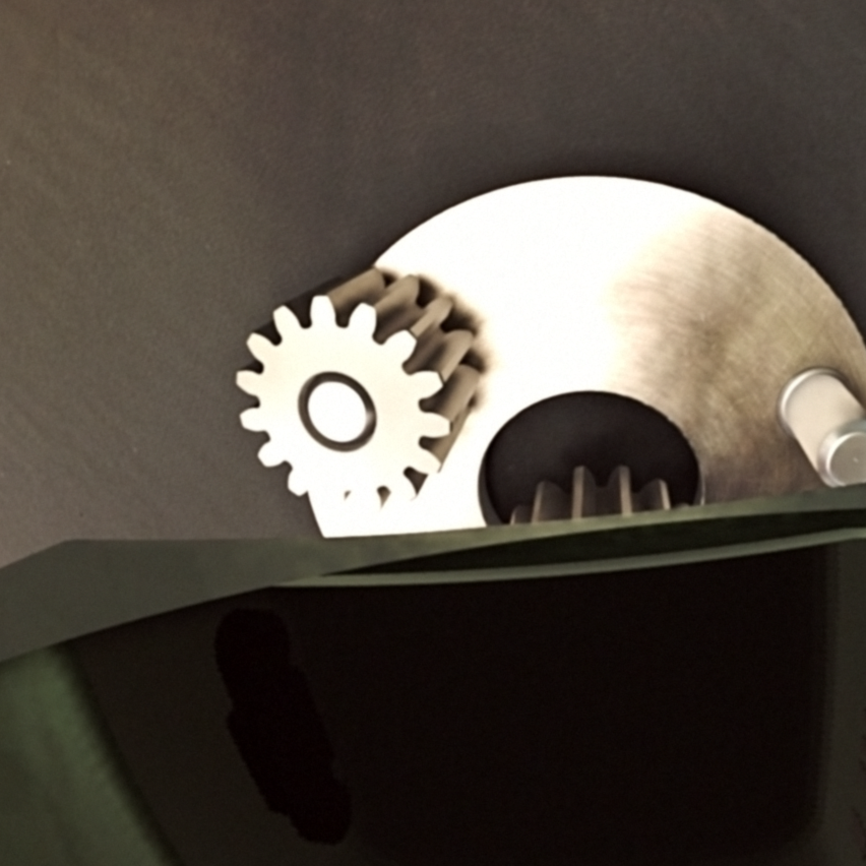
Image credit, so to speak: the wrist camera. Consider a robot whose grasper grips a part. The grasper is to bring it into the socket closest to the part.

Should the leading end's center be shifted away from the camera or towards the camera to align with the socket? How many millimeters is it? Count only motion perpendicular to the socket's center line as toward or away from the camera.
Towards, 8.5 mm
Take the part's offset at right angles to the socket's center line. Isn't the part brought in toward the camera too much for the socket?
No
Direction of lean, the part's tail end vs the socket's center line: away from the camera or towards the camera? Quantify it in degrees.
Towards, 0.1°
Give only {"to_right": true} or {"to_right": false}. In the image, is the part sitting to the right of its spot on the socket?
{"to_right": true}
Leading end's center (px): (602, 548)
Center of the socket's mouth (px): (589, 497)
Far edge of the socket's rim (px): (586, 585)
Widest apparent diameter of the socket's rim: 225 px
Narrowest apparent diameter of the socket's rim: 191 px
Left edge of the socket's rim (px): (477, 491)
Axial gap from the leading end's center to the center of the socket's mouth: 7.8 mm
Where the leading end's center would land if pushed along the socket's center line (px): (602, 529)
